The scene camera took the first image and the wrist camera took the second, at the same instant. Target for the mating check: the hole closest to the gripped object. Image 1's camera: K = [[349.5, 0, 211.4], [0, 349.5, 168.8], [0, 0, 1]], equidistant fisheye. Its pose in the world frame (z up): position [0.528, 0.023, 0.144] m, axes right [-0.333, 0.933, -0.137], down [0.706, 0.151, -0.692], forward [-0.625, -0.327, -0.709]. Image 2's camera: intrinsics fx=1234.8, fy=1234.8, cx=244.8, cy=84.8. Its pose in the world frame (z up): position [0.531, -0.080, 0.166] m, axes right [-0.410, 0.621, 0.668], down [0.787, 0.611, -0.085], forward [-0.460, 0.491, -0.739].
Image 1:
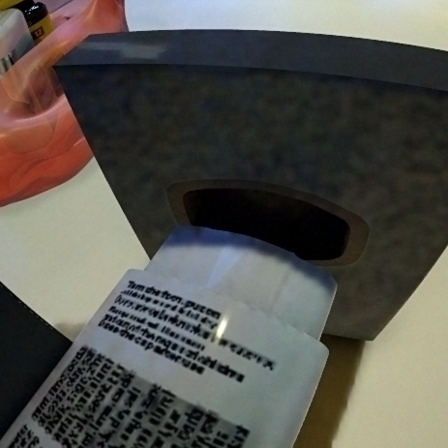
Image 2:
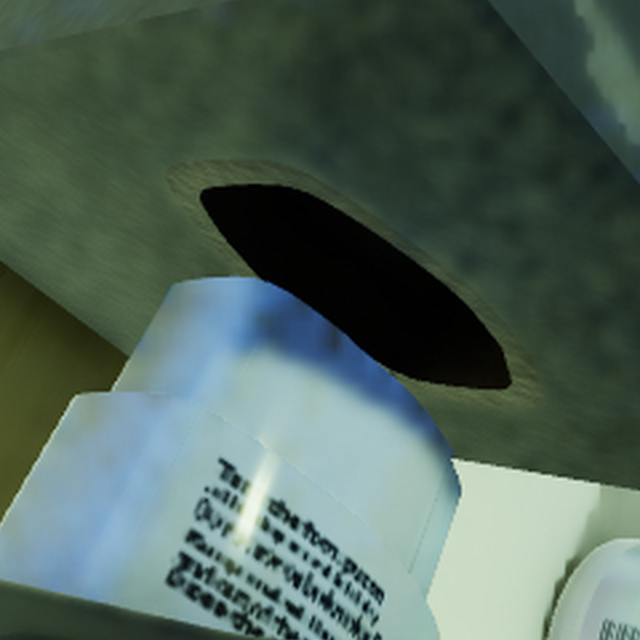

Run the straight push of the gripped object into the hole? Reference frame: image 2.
No. Swing the gripped object's tail end 9° away from the camera, pivoting on its leading end. Then slide it straight in.
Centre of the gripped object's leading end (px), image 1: [250, 270]
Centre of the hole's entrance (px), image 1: [263, 227]
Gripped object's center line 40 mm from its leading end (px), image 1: [161, 429]
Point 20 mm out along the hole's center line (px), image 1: [240, 299]
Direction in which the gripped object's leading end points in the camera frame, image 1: [0.45, -0.61, 0.66]
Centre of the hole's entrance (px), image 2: [359, 293]
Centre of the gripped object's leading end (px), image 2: [318, 395]
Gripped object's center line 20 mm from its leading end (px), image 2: [242, 571]
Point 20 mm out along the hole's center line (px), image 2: [288, 461]
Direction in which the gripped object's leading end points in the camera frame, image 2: [0.40, -0.70, 0.59]
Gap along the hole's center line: 12.4 mm
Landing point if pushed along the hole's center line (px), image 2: [361, 294]
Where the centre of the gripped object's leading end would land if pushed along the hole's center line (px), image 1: [264, 227]
